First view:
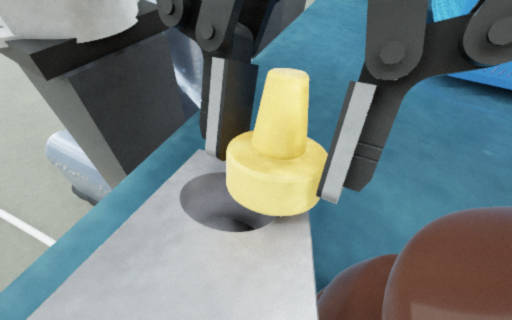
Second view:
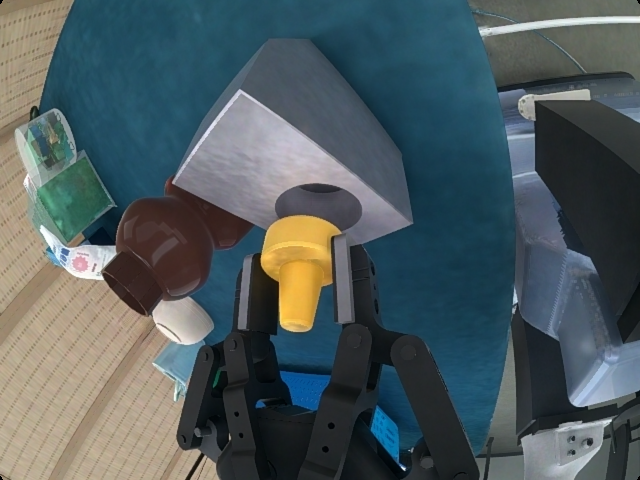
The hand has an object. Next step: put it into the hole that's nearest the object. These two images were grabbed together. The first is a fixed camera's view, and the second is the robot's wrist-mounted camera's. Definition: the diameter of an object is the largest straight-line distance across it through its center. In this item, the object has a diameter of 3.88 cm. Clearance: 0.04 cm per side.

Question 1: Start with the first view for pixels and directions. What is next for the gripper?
Tilt the object's rear end 5 degrees to the right and 6 degrees further from the camera, pivoting on its leading end. Move the object 16.0 mm to the left and 5.8 mm nearer to the camera. Then guide it straight in.
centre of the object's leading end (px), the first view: (273, 184)
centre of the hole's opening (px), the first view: (230, 196)
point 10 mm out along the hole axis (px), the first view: (234, 175)
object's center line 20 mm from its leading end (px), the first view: (279, 141)
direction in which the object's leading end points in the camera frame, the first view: [-0.07, 0.86, 0.51]
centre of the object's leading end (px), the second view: (305, 240)
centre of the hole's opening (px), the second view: (318, 212)
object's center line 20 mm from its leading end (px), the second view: (301, 275)
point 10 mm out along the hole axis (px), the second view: (317, 230)
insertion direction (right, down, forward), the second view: [0.05, -0.87, 0.48]
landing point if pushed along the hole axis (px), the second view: (306, 229)
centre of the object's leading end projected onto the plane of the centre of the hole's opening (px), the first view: (270, 196)
